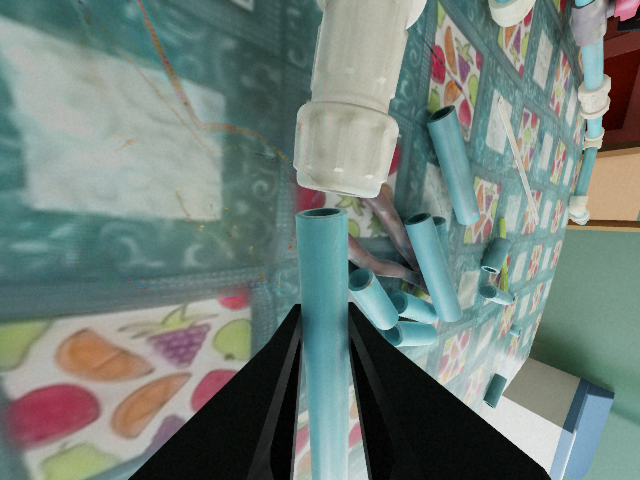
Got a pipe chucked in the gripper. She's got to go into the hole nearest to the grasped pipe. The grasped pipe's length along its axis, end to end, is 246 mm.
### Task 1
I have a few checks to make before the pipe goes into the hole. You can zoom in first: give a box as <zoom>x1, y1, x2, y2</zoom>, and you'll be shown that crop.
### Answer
<zoom>180, 150, 460, 430</zoom>
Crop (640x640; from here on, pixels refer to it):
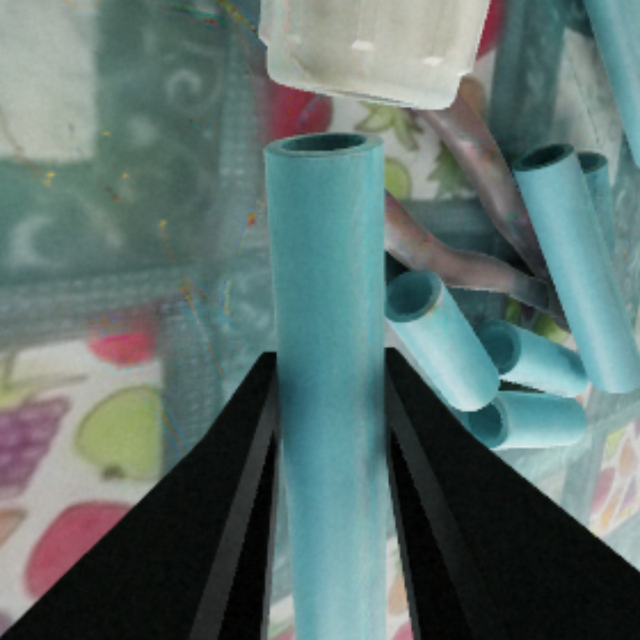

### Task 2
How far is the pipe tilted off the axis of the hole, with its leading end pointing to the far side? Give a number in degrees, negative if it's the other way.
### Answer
-6.9

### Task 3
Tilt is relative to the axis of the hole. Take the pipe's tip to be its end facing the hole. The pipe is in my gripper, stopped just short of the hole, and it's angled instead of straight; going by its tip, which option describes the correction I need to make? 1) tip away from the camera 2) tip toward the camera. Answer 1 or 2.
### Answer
1

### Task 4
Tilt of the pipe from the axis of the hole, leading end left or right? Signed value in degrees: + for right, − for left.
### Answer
-10.7

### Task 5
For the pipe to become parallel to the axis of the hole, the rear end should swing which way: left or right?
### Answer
left

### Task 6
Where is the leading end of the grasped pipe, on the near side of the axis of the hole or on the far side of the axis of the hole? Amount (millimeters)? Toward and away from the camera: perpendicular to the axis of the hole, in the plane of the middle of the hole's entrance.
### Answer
Unclear from this view: somewhere between 26.0 mm to the near side and 4.0 mm to the far side. A closer look or another angle would help.
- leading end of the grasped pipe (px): x=323, y=138
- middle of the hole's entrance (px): x=358, y=96
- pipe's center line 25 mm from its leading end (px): x=327, y=271
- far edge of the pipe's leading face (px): x=325, y=130
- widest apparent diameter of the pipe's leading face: 120 px
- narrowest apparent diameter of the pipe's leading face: 18 px
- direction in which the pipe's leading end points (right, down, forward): [-0.03, -0.96, -0.28]
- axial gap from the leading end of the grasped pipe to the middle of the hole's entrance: 8.6 mm
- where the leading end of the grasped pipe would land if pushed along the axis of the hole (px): x=332, y=88
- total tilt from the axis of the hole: 12.7°
